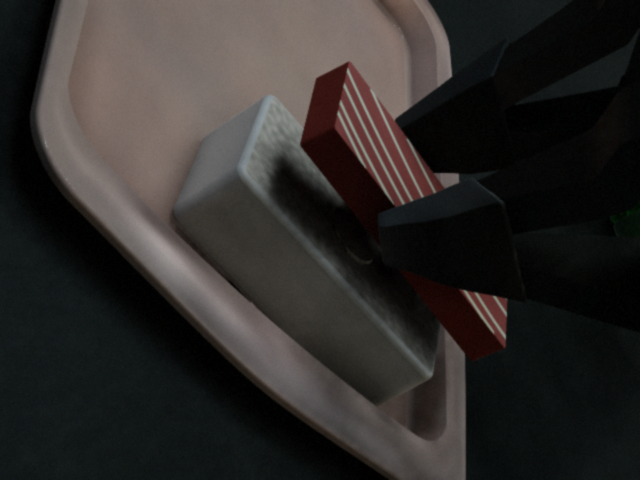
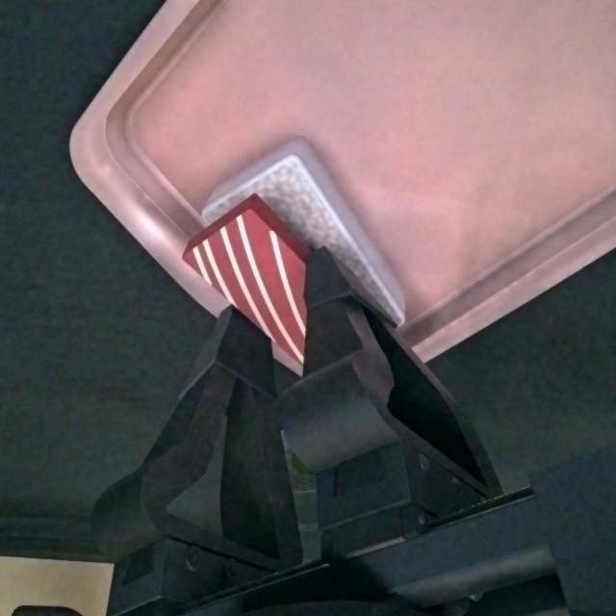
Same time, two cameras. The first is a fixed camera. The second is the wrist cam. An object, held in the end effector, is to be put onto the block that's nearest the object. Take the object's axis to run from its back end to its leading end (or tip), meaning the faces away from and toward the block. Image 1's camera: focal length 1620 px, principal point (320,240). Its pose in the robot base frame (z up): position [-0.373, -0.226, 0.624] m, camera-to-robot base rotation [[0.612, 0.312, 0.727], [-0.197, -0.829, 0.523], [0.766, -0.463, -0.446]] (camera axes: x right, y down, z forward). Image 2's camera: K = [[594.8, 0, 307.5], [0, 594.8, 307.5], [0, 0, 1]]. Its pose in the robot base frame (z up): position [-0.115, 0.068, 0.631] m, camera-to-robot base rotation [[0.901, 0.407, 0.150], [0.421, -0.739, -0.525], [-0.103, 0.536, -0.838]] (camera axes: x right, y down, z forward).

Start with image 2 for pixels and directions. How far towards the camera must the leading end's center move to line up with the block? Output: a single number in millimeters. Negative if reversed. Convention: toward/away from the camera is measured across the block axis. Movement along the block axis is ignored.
3
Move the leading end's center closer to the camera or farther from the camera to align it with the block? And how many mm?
3 mm closer
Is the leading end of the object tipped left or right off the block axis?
Left
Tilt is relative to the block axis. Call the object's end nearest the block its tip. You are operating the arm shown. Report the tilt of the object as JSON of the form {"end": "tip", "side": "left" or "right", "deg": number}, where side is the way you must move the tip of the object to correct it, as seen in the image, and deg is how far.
{"end": "tip", "side": "right", "deg": 3.1}
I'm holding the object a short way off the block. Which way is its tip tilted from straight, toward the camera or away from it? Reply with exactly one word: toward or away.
toward
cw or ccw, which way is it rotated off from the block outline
ccw
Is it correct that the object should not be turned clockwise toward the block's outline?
No
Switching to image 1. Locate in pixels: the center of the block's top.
(354,233)
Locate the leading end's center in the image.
(394,221)
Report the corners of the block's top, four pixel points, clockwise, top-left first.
(273,88), (448,289), (435,380), (244,168)
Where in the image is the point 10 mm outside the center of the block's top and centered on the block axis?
(387,213)
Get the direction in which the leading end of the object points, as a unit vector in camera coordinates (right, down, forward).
[-0.82, 0.37, 0.43]
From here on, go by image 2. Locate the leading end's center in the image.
(300,295)
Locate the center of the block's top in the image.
(306,271)
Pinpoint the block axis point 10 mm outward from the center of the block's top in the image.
(303,286)
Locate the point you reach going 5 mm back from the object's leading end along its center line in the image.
(299,305)
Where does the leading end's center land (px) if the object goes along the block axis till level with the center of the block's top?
(304,278)
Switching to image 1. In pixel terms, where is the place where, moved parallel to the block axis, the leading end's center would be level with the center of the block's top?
(357,243)
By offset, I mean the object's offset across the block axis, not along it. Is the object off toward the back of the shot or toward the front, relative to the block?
Toward the front
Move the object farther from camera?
Yes
